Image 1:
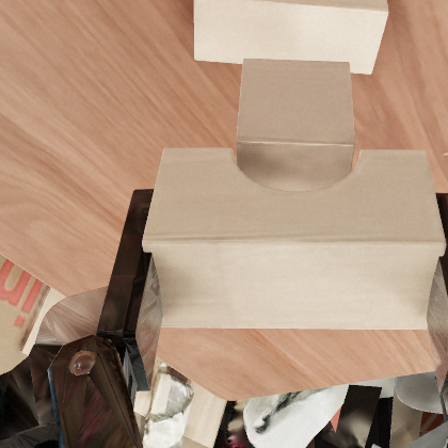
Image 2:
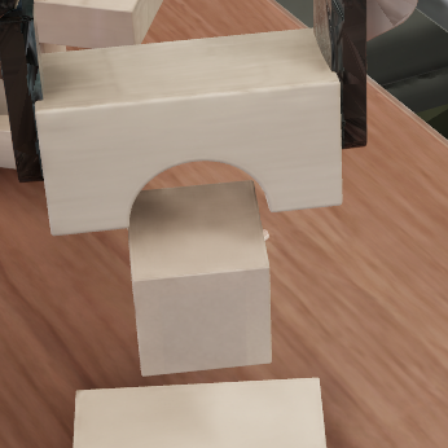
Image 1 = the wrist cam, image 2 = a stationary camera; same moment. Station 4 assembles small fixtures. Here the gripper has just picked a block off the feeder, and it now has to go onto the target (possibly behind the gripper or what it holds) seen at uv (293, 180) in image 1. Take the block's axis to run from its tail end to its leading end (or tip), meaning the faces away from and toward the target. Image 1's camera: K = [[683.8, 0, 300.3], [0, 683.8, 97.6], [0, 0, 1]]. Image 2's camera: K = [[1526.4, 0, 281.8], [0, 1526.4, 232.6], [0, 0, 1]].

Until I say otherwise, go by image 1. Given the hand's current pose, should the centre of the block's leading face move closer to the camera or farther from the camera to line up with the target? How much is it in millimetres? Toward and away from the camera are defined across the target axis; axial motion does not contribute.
farther, 4.8 mm

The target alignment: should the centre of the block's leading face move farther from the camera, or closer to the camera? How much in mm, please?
farther, 4.8 mm

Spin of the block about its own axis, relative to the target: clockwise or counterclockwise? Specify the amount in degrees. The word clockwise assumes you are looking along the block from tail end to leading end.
counterclockwise, 1.5 degrees

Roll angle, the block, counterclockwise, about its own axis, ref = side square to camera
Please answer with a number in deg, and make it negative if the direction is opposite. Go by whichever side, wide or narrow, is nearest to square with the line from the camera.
-0.4

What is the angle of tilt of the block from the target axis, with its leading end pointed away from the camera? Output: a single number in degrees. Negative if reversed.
10.8

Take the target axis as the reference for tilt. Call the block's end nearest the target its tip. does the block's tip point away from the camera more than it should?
yes

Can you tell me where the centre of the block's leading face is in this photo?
(294, 191)

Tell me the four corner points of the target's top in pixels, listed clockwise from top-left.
(234, 142), (356, 145), (345, 213), (237, 211)

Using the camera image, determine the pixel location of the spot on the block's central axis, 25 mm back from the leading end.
(294, 274)

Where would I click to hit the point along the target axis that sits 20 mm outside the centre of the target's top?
(292, 249)

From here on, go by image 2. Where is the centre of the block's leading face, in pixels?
(192, 189)

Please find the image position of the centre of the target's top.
(194, 227)

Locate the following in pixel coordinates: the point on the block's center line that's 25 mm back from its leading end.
(183, 82)

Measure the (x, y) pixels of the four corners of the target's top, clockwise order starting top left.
(122, 189), (254, 177), (271, 267), (130, 280)

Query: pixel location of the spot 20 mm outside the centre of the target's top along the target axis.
(190, 153)

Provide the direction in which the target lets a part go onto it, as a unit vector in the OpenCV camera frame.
[0.01, 0.76, 0.65]

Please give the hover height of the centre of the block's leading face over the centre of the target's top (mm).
6.7 mm

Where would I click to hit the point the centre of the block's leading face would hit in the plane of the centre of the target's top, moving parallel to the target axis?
(193, 213)

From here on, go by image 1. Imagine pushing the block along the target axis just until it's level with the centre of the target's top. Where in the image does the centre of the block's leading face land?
(294, 169)

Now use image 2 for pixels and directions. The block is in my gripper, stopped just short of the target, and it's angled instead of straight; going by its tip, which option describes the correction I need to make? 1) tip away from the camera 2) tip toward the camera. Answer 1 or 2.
1

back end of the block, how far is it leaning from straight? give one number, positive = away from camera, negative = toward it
+10.8°
